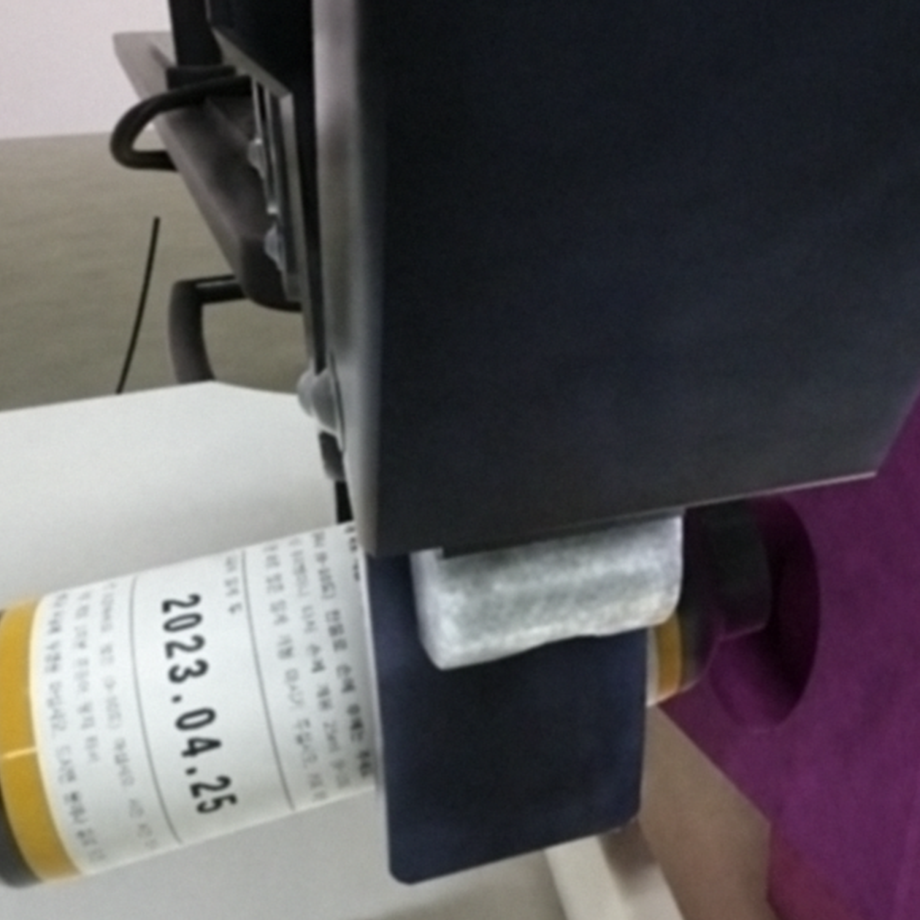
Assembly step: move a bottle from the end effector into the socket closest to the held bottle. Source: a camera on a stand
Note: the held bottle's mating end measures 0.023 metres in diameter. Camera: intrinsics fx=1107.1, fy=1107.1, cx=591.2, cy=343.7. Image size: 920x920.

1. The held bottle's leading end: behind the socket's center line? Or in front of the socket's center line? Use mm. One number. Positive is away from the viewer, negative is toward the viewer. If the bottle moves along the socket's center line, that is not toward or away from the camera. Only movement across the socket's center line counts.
-4.7

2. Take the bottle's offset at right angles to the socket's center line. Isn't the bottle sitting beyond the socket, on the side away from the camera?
No

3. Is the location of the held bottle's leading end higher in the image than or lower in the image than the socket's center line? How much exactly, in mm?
5.7 mm higher

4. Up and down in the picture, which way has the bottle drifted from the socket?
Up

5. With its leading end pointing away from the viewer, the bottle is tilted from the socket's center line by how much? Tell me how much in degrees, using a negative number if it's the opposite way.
-8.7

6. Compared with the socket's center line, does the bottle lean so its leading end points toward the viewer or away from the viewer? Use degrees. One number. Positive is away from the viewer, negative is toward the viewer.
-8.7

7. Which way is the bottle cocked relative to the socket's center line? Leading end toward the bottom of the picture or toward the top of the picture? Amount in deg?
18.9 degrees up

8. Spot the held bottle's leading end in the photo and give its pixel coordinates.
(736, 550)

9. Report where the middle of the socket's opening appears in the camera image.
(755, 608)

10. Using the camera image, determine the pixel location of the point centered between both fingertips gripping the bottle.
(476, 717)

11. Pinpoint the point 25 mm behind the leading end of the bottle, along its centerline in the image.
(496, 614)

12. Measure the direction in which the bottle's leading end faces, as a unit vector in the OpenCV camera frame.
[0.95, -0.20, 0.25]

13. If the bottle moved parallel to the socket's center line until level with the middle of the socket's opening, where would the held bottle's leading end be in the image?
(781, 554)

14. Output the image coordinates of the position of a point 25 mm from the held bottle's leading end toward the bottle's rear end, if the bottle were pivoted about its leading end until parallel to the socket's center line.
(499, 527)
